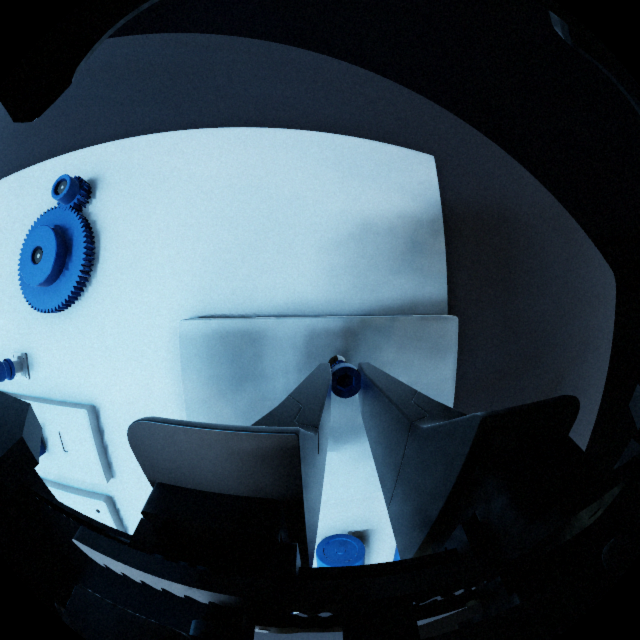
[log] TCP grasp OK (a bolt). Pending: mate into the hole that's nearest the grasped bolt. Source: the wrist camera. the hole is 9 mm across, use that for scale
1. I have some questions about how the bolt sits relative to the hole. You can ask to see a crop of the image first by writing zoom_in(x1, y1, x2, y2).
zoom_in(300, 330, 400, 430)
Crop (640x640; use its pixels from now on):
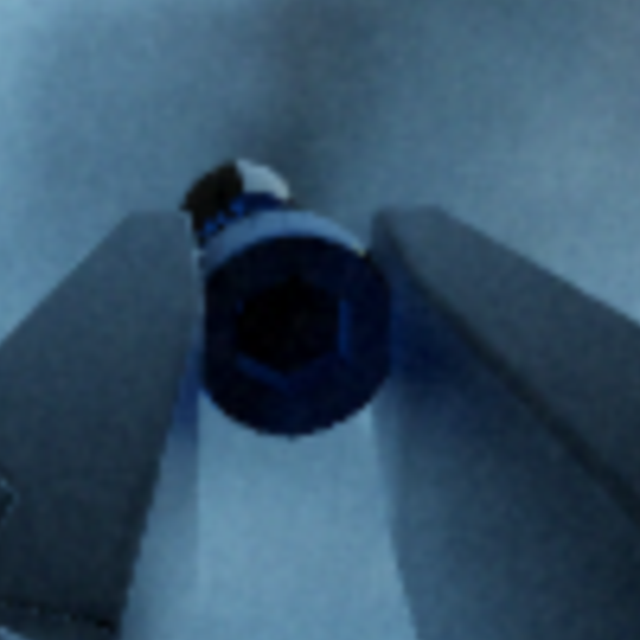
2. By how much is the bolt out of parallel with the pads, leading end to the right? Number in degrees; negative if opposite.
0
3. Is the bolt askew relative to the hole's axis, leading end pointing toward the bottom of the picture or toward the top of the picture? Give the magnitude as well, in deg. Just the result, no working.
down, 1 degree
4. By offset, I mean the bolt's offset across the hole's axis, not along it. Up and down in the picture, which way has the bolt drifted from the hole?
Down
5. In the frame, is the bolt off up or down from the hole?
down
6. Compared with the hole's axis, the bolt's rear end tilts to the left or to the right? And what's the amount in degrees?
left, 12 degrees
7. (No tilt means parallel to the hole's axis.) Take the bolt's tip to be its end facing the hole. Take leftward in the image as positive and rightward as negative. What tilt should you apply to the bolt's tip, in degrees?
12°
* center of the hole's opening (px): [238, 222]
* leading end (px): [255, 243]
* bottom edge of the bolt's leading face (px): [255, 296]
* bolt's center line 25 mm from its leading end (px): [288, 326]
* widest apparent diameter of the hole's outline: 119 px
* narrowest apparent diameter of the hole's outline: 112 px
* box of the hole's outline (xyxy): [180, 163, 294, 279]
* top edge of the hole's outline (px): [238, 162]
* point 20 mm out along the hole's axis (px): [324, 280]
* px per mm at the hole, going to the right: 12.8
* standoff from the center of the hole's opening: 4.1 mm
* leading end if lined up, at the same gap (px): [253, 232]
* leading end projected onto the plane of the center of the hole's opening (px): [239, 232]
